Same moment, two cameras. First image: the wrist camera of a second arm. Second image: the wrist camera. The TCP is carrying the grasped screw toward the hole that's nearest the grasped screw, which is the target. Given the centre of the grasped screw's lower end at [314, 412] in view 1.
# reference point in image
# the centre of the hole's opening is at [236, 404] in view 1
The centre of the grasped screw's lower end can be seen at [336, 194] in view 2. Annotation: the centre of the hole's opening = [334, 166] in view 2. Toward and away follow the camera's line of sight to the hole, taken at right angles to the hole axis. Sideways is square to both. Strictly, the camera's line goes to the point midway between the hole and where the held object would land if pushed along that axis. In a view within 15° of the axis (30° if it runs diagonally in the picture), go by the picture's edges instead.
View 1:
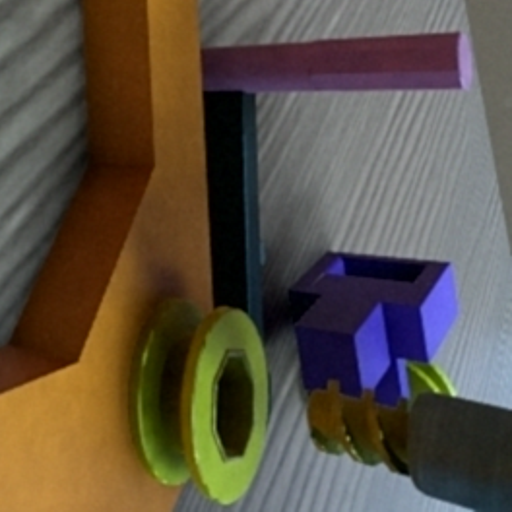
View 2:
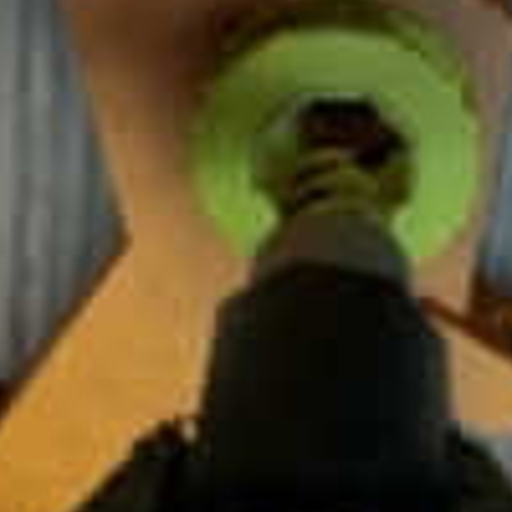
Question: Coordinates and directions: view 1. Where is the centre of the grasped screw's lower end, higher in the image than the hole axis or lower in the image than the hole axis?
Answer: Higher
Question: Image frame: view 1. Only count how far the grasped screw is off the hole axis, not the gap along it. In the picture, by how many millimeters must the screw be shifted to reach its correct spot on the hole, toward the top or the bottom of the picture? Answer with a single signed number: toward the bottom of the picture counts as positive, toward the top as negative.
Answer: +2 mm
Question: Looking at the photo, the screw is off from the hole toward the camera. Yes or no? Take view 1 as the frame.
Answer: No
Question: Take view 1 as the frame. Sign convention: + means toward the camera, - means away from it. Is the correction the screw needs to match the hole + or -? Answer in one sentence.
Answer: The correction is +.
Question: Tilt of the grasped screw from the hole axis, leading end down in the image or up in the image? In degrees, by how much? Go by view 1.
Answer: Up, 1°
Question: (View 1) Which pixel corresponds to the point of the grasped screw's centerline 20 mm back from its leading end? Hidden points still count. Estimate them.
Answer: [463, 451]
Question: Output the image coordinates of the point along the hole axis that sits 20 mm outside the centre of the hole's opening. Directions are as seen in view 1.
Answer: [368, 438]
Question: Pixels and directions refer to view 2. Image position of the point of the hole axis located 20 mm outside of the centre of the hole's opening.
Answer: [325, 262]
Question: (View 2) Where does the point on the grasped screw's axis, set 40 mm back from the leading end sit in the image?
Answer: [318, 453]
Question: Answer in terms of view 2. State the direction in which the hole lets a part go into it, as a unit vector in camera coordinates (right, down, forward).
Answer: [0.04, -0.52, 0.85]
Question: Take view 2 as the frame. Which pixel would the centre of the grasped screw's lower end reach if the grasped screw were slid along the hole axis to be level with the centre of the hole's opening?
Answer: [341, 142]
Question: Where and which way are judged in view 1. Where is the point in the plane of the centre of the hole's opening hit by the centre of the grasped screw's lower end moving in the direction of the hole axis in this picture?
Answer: [242, 394]
